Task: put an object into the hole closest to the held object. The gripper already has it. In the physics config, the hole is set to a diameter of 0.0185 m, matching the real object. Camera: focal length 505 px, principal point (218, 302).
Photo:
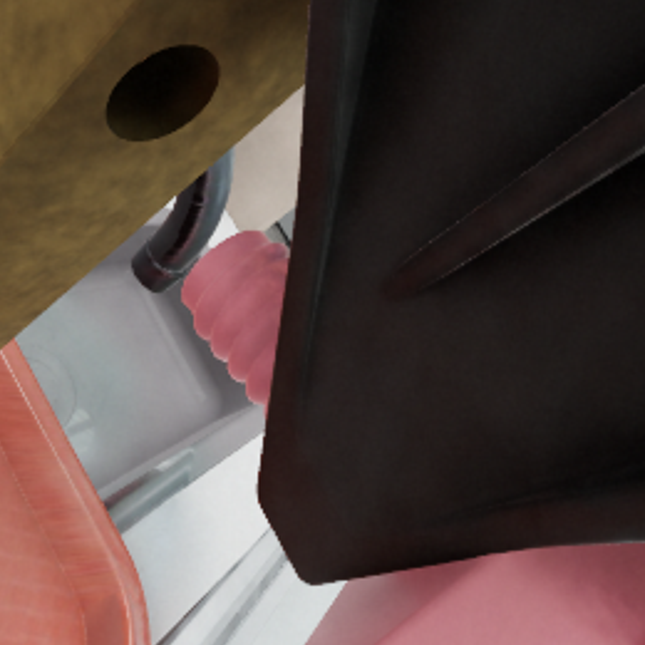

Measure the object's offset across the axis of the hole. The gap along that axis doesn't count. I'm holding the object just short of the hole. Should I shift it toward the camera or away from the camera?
I should shift it toward the camera.

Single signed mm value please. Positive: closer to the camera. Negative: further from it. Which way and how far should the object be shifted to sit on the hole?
5.0

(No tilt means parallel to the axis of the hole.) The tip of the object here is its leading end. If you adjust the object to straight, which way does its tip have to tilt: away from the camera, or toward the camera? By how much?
Toward the camera, 6 degrees

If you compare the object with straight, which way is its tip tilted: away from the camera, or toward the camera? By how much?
Away from the camera, 6 degrees

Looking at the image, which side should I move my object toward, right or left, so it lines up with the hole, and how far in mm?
Right, 4.9 mm

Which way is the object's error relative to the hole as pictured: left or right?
Left

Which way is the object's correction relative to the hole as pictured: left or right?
Right

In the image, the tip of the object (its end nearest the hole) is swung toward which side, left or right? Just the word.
left

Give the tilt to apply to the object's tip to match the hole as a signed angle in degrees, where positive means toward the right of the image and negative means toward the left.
+11°

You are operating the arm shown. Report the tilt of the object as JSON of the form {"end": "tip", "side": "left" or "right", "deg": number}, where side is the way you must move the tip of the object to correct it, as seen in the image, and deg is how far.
{"end": "tip", "side": "right", "deg": 11}
